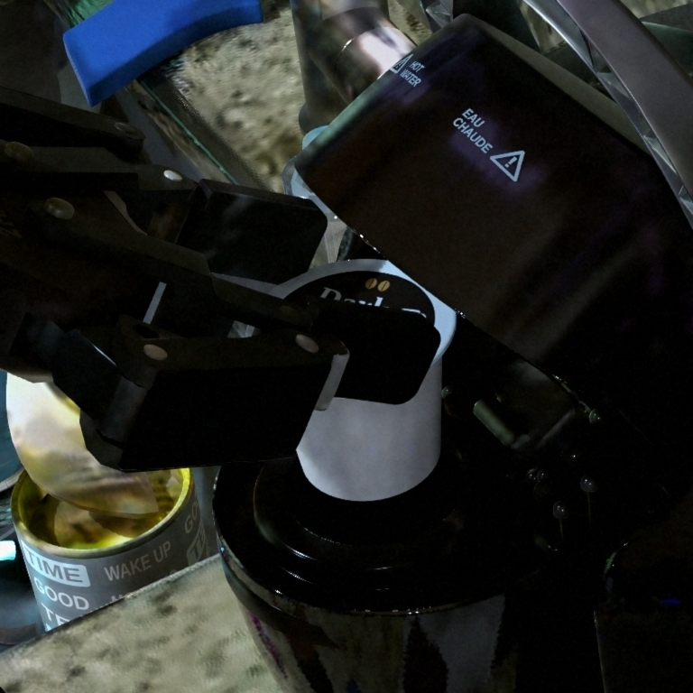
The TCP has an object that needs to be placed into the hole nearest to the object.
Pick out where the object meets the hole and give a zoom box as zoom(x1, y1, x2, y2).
zoom(200, 360, 530, 690)
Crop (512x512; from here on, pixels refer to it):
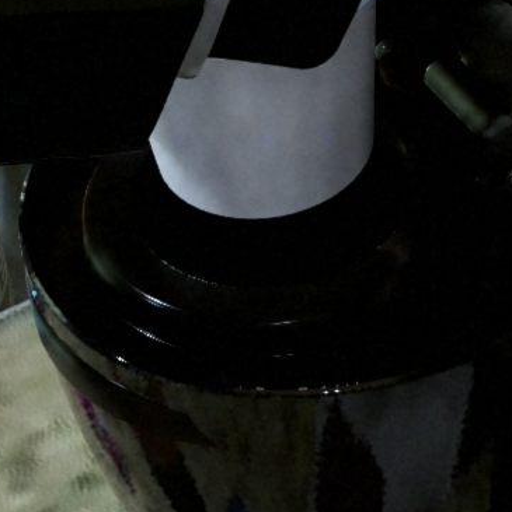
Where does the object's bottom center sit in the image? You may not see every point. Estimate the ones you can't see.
(265, 143)
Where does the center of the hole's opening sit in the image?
(272, 188)
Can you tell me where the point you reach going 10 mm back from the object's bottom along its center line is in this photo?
(258, 98)
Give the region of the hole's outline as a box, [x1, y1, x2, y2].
[132, 94, 413, 286]
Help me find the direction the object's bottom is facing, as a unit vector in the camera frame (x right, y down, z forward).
[0.12, 0.76, 0.64]
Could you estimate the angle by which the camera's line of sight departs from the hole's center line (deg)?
47.7
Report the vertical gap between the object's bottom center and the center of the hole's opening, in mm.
7
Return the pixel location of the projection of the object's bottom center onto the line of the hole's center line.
(267, 159)
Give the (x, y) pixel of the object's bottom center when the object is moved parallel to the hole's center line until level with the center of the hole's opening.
(269, 172)
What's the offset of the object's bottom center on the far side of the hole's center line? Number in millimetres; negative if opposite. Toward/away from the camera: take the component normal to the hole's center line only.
4
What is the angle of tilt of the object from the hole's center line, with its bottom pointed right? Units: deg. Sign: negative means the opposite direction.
0.2
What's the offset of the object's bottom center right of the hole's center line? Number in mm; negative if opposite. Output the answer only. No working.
0
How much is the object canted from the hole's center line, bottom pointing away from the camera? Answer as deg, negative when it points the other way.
0.5
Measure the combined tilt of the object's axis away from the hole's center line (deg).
0.5
